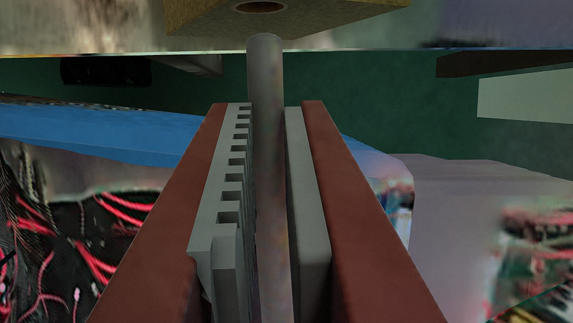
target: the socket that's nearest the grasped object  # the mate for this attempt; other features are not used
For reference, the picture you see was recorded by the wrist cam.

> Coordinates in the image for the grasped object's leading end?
[263, 33]
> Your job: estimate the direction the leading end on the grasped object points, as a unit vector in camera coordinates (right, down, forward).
[-0.05, -0.97, -0.23]
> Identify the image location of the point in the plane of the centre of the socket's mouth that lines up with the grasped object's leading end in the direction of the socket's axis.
[261, 2]
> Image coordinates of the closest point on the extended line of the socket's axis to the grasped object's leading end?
[261, 36]
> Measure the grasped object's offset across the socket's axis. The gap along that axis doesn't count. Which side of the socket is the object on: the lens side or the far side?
the lens side
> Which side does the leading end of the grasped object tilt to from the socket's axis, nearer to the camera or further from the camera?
nearer
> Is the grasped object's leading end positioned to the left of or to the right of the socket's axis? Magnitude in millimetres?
0.3 mm right
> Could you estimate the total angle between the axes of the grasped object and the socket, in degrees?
5
